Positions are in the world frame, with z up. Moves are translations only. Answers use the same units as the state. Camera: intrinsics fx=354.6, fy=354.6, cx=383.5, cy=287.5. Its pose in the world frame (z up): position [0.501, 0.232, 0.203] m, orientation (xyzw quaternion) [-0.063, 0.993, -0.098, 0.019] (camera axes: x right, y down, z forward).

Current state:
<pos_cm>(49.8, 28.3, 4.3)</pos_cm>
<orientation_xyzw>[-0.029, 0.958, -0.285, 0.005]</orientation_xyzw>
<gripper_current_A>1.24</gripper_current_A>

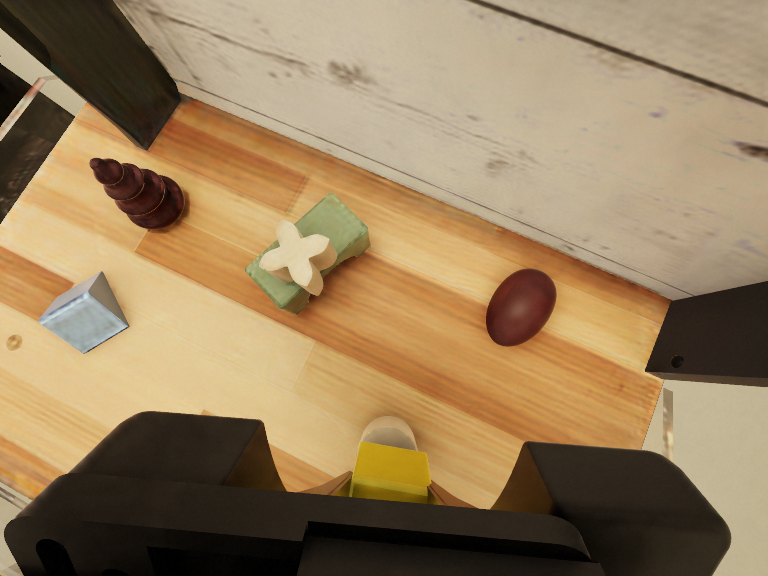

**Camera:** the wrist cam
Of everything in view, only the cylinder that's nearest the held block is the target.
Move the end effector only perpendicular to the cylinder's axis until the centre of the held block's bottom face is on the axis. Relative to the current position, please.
(0.1, -0.6, 0.0)

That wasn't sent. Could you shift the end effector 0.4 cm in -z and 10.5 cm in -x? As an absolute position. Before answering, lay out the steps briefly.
Now at (49.8, 28.3, 4.3)
Move by (-10.5, 0.0, -0.4)
x: 49.8 - 10.5 = 39.3
y: 28.3 + 0.0 = 28.3
z: 4.3 - 0.4 = 3.9
Final answer: (39.3, 28.3, 3.9)
